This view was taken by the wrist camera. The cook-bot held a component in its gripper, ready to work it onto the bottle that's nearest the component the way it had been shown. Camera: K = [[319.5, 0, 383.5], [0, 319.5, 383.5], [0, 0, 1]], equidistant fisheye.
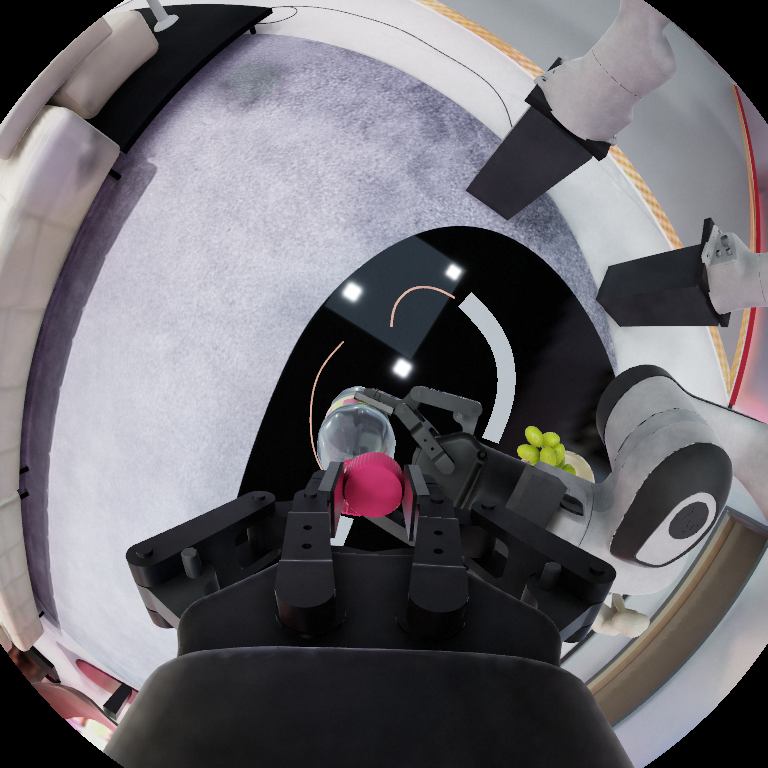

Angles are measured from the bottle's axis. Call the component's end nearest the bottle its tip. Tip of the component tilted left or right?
Right

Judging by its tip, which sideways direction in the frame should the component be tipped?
Left

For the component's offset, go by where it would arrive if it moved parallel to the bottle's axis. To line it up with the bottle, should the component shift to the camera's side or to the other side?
the other side

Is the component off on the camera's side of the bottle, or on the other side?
the camera's side

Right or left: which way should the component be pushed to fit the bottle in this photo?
It should be pushed to the left.

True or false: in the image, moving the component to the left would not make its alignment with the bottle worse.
True

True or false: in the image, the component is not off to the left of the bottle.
True
